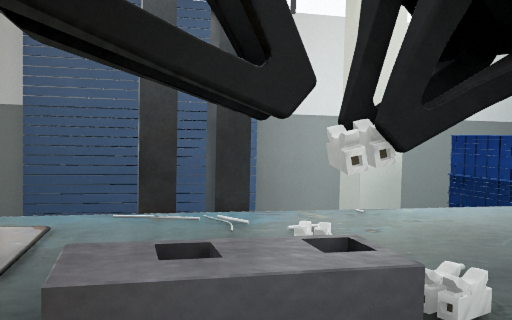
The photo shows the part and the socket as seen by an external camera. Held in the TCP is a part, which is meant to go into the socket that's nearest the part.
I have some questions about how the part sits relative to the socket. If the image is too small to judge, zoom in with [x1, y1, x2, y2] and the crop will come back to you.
[280, 40, 510, 270]
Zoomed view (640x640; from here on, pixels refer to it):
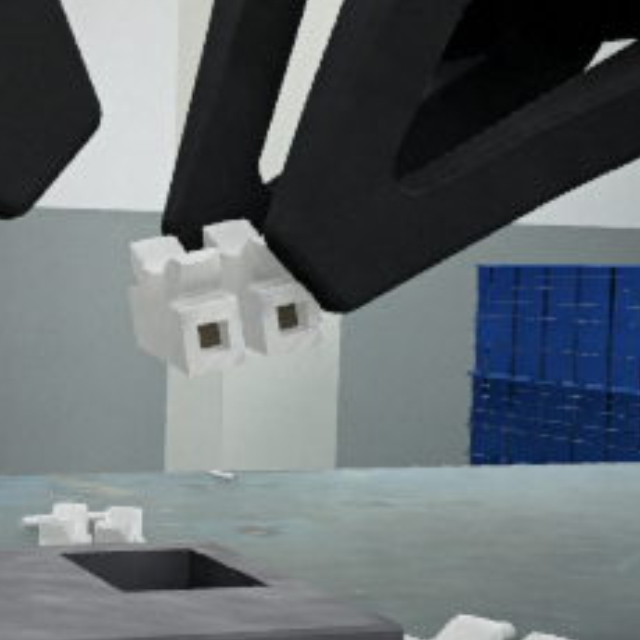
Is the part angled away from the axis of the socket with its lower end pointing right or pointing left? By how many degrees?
11° right
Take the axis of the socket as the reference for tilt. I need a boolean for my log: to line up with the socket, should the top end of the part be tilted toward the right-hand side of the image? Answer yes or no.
yes
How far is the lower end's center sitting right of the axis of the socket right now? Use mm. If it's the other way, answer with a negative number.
7
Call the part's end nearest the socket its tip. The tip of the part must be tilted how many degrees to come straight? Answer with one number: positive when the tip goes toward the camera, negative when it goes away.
+11°
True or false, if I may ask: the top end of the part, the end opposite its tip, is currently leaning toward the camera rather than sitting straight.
True
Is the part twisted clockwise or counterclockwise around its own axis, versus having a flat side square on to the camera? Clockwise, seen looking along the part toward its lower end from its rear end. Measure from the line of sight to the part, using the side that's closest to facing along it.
counterclockwise
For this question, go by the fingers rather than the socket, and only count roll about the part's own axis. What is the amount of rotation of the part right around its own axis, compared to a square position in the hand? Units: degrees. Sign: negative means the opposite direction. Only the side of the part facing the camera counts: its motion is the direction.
-15
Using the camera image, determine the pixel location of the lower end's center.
[227, 346]
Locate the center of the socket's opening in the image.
[159, 568]
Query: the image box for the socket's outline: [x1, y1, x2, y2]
[57, 548, 271, 592]
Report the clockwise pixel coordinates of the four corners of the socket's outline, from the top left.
[57, 553], [190, 548], [271, 585], [122, 592]
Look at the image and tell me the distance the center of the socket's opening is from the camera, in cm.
16.7 cm
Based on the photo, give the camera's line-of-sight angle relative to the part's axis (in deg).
76
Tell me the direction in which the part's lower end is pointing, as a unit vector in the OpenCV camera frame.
[0.20, 0.96, 0.20]
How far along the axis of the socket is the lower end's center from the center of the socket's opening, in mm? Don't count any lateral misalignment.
27 mm
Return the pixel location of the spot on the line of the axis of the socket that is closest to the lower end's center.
[166, 346]
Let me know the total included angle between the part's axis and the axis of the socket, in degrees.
16
